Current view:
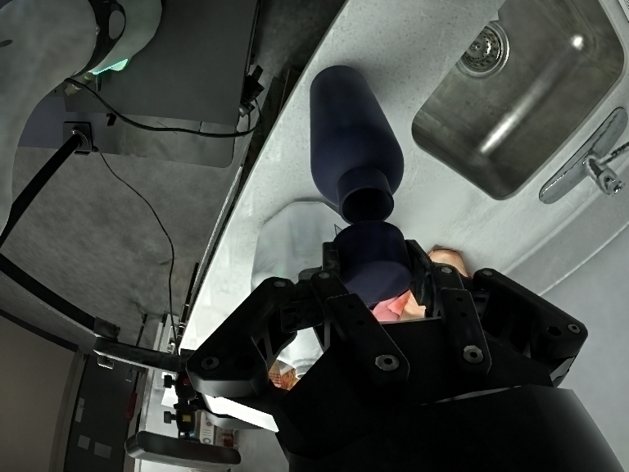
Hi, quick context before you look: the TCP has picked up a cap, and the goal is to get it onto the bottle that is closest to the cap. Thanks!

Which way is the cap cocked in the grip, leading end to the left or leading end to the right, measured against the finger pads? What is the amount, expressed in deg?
0°
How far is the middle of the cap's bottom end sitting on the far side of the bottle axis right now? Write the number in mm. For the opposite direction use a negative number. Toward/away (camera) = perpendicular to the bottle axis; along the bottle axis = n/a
0.1
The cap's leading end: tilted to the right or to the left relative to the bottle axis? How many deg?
right, 1°
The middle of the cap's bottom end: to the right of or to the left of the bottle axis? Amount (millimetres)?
left, 3.6 mm
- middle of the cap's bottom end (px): [368, 245]
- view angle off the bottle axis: 43°
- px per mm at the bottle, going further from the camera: 1.1
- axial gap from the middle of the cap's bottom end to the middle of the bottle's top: 31.3 mm
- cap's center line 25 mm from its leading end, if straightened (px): [374, 280]
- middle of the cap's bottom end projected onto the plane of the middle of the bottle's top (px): [361, 208]
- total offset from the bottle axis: 3.6 mm
